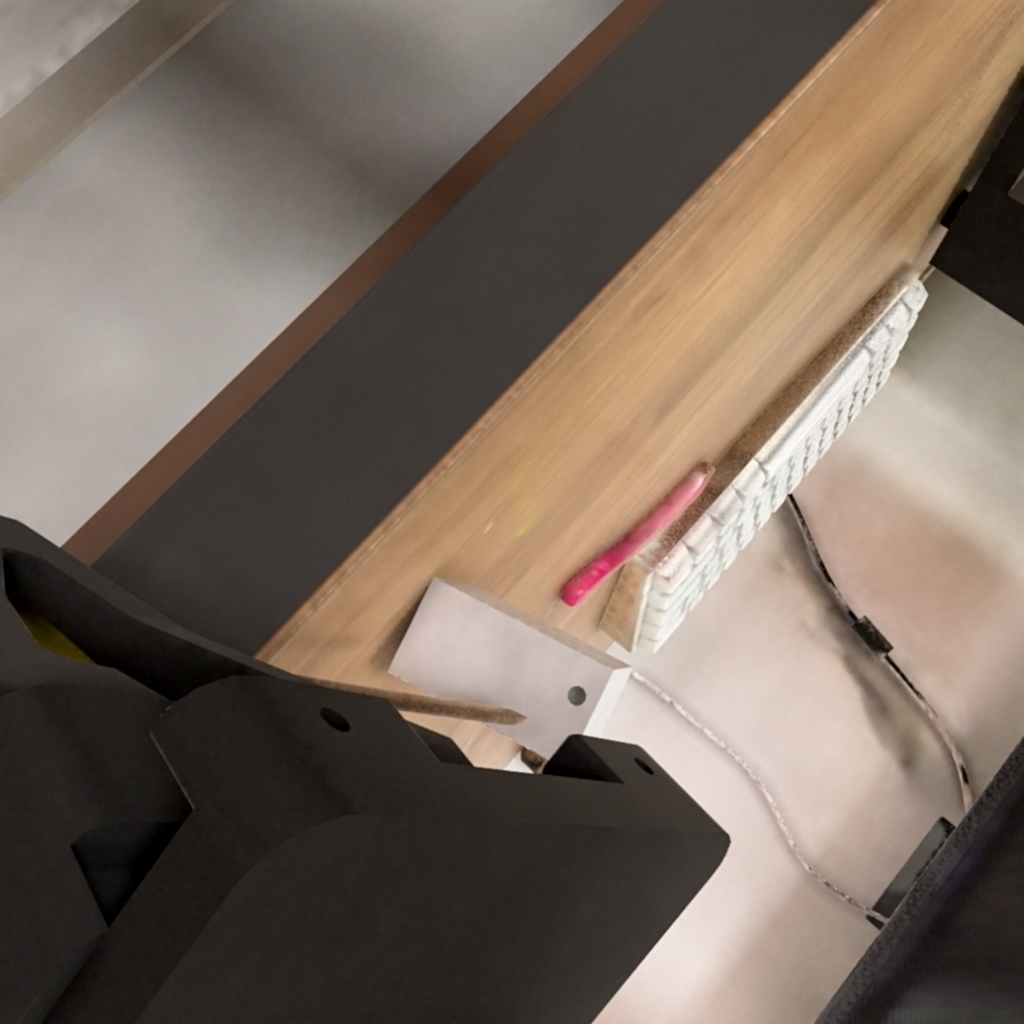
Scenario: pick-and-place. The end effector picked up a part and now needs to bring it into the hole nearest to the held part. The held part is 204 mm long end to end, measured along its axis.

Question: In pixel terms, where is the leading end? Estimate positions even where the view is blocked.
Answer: [525, 719]

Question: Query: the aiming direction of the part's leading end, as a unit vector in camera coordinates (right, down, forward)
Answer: [0.52, 0.24, 0.82]

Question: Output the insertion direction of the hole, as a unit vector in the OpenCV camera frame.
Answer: [0.23, 0.13, 0.97]

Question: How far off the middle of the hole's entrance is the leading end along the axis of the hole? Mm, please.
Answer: Unclear from nearly end-on: roughly 15 to 46 mm. A side view would settle it.

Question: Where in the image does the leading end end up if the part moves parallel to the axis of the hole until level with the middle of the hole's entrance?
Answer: [544, 714]

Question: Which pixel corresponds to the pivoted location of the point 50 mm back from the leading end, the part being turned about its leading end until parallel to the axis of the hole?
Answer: [475, 734]

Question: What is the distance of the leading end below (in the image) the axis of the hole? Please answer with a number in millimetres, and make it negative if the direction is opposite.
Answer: 5.2

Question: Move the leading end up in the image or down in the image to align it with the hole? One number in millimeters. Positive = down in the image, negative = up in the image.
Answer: -5.2

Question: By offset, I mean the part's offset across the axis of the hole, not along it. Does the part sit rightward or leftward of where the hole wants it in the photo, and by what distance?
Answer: Leftward, 9.4 mm

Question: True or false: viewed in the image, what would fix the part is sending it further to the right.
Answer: True

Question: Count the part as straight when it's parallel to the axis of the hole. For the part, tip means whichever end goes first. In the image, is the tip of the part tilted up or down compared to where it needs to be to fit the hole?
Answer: down

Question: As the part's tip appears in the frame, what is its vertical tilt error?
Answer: Tip tilted down

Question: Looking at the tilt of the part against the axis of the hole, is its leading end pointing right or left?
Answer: Right
